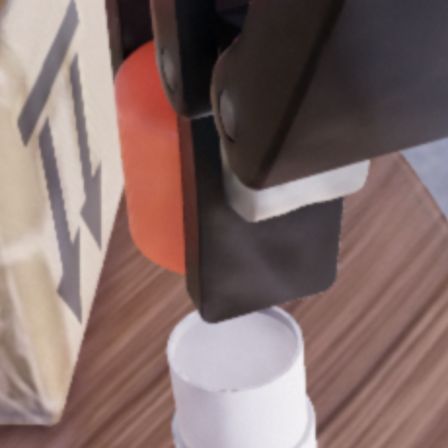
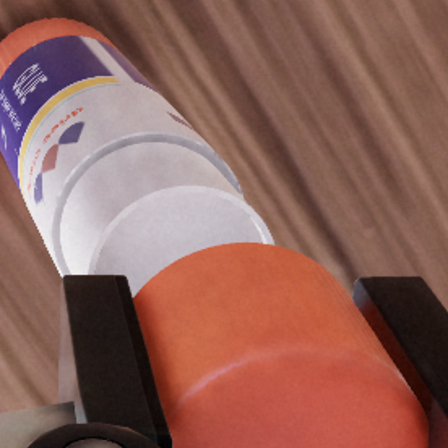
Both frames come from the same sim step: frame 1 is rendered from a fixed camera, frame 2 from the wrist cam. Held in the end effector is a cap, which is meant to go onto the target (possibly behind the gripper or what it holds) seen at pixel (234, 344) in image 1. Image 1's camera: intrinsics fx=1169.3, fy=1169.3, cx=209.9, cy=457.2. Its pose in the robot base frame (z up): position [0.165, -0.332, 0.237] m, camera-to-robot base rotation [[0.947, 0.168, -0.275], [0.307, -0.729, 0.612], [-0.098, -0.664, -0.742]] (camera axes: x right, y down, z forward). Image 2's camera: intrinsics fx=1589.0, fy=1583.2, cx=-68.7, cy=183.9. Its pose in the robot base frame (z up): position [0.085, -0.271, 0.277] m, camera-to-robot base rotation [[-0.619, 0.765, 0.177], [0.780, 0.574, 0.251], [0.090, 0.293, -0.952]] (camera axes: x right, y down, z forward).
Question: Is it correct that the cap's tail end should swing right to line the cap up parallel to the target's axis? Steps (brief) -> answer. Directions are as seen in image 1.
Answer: Leading end at (215, 219)
10 mm back along its center line: (212, 166)
If it were straight, that would be at (209, 164)
The difference has a component of 3.1 px right
At about 6.71 px/mm, that's 3.1 / 6.71 = 0.5 mm
Its tail end leans asin(0.5 / 10) = 3° that way, so its leading end points left
Answer: no
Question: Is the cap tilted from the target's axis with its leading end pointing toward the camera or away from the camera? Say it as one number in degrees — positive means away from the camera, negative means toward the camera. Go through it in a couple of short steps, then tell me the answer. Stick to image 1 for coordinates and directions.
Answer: If it were straight, the cap would be seen about 54° from end-on
It's seen about 50° from end-on
Its tail end leans 54 - 50 = 4° toward the camera, so its leading end points away from the camera
Answer: 4
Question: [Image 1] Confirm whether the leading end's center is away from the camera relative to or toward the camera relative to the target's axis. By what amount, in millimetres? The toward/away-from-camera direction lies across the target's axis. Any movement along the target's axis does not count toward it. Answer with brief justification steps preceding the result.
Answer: Image 1: leading end at (215, 219), target at (234, 344)
Image 2: leading end at (237, 360), target at (183, 278)
Let g be the gap along the axis, d the offset away from image 1's camera, and s the offset to the right in image 1
s ≈ -0.8 mm
In image 1 it looks 19.6 mm out along the axis: 0.74 g + 0.68 d = 19.6
In image 2 it looks -0.3 mm across the axis (right is positive): 0.62 d - 0.78 s = -0.3
Solving: g = 27.9 mm, d = -1.5 mm
Answer: toward, 1.5 mm
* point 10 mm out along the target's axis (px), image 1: (229, 300)
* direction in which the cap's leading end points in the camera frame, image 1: [0.05, 0.62, 0.78]
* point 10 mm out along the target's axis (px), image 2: (204, 308)
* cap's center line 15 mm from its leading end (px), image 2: (267, 426)
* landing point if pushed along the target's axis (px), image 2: (174, 269)
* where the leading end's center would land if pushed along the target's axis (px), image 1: (230, 350)
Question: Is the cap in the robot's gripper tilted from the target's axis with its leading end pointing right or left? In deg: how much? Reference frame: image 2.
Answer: right, 4°
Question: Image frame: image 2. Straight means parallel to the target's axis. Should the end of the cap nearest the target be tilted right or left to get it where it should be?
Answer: left
